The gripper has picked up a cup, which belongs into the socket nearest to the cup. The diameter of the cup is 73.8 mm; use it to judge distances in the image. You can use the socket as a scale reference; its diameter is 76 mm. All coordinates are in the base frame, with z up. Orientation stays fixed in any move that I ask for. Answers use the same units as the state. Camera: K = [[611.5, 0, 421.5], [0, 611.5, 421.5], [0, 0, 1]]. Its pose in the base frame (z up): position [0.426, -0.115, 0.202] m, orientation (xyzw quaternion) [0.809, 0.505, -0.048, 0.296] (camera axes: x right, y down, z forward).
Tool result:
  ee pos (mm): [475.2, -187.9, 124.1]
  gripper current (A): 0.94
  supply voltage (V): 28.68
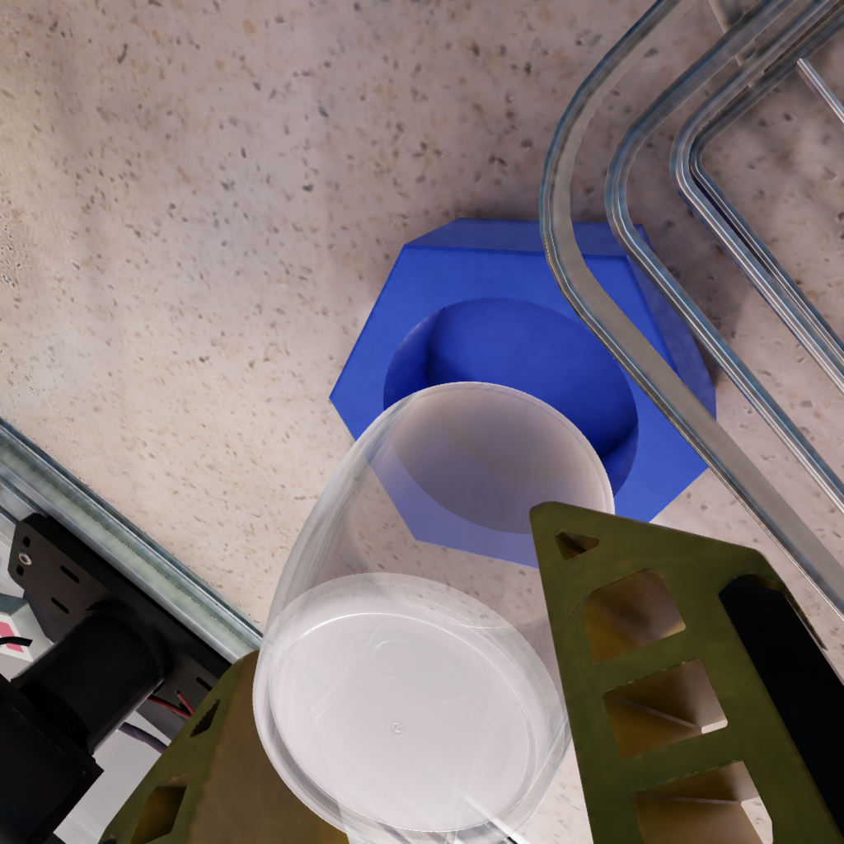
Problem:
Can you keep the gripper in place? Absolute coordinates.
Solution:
[475.2, -187.9, 124.1]
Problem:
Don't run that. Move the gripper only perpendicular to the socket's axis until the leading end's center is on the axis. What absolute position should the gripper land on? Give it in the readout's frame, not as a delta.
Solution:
[462.1, -179.6, 124.1]
